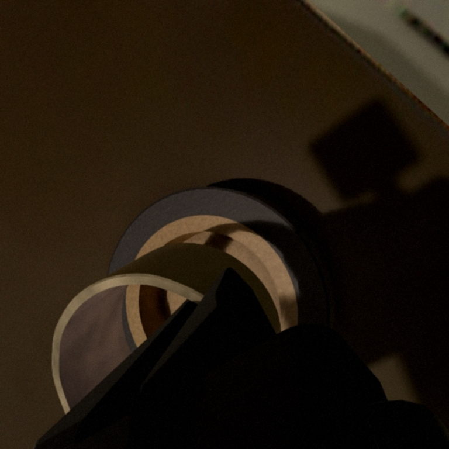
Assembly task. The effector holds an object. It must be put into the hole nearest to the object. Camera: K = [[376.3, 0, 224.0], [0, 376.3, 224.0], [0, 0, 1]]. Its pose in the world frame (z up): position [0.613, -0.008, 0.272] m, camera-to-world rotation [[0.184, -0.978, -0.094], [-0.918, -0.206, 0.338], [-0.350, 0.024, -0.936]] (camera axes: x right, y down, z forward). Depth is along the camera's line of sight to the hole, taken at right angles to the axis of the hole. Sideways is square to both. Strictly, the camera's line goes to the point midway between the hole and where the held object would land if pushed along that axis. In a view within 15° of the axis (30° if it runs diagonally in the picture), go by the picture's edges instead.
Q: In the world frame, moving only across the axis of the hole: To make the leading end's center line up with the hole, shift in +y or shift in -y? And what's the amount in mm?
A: +y, 8.9 mm
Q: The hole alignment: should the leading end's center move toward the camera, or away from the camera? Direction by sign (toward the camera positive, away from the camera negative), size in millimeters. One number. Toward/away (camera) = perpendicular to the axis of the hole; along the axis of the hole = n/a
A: -7.0
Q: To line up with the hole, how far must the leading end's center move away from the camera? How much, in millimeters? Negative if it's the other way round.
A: +7.0
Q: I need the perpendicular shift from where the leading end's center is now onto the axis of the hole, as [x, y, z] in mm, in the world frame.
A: [-0.9, 8.9, 0.0]
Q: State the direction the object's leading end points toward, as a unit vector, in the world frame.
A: [0.14, 0.12, -0.98]
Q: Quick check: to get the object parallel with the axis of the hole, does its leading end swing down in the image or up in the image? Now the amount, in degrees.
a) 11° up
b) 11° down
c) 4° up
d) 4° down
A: b
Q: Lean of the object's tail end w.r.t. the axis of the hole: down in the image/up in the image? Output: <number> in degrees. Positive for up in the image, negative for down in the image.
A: -11
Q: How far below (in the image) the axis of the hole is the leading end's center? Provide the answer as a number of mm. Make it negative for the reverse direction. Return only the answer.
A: +5.7
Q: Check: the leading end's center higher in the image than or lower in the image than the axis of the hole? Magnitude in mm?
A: Lower, 5.7 mm
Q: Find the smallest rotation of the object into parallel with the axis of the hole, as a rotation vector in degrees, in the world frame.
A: [-7, 8, 0]
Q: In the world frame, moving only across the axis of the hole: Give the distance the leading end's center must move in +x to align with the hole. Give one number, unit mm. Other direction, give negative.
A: -0.9
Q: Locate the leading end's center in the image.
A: [193, 327]
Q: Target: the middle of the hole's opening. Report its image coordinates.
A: [204, 308]
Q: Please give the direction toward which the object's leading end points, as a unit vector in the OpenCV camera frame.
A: [0.26, -0.19, 0.95]
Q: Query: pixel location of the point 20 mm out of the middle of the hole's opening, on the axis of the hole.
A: [189, 317]
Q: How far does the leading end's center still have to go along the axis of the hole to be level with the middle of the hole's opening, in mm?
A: 33.7 mm
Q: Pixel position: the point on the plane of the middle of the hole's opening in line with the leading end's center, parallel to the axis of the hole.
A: [219, 311]
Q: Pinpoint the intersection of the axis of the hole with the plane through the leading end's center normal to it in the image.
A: [176, 324]
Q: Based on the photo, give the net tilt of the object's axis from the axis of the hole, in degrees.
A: 11°
